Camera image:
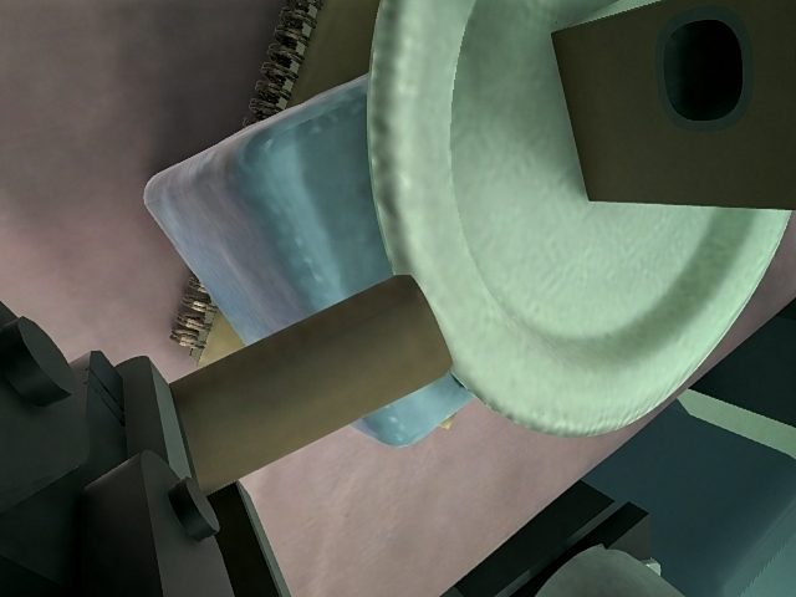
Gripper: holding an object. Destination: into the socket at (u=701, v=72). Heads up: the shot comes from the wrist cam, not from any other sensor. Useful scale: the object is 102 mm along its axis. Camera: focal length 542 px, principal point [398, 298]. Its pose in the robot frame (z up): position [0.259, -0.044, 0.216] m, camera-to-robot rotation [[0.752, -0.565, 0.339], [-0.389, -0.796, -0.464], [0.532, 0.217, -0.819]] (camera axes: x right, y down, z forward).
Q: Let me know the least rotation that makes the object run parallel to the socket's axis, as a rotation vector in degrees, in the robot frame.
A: [1, 19, -2]

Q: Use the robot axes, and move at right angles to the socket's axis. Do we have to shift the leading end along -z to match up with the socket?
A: yes

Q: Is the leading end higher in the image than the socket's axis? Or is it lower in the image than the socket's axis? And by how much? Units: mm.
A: lower, 11.3 mm

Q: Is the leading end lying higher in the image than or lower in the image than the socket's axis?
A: lower

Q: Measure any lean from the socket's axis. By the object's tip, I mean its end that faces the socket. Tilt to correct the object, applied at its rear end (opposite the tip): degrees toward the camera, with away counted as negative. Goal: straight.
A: 18°

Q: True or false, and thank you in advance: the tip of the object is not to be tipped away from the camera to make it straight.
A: False

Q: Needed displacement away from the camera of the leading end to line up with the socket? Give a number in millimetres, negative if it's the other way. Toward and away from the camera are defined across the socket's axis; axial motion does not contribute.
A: 0.4

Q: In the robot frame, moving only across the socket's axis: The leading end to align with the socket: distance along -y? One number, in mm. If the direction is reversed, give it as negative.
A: -9.8

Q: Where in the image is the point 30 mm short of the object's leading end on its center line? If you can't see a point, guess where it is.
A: [258, 404]

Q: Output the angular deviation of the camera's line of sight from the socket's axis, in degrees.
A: 33 deg

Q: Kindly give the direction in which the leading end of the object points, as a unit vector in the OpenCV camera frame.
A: [0.90, -0.43, 0.07]

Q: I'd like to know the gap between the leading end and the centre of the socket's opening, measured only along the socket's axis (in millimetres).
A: 86.9 mm

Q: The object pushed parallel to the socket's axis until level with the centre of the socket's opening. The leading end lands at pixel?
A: [730, 115]

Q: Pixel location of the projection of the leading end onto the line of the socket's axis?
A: [391, 261]
